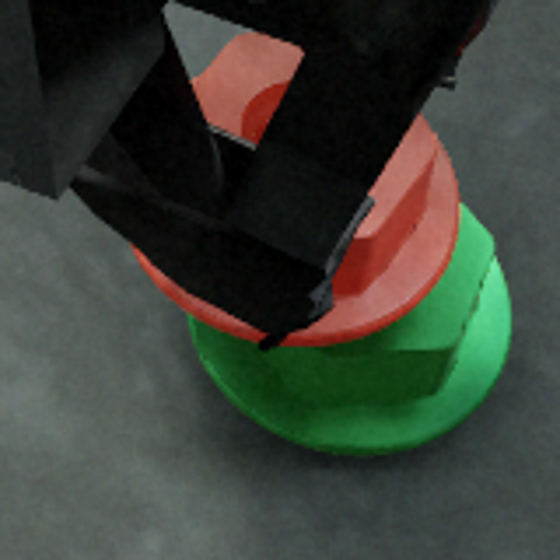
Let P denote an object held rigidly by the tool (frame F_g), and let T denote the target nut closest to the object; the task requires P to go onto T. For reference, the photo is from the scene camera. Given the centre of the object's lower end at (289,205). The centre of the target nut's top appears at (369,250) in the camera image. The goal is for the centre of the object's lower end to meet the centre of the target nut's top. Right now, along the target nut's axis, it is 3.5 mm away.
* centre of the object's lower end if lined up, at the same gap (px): (375,232)
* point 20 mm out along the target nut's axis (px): (403,143)
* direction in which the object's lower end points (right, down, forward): [-0.16, 0.59, 0.79]

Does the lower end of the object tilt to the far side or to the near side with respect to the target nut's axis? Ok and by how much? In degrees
near side, 1 degree

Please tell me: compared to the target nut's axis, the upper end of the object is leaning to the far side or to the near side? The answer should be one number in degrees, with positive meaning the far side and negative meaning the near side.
1

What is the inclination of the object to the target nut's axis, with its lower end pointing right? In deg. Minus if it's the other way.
3
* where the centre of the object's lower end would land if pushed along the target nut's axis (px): (284,223)
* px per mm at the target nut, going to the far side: 8.3
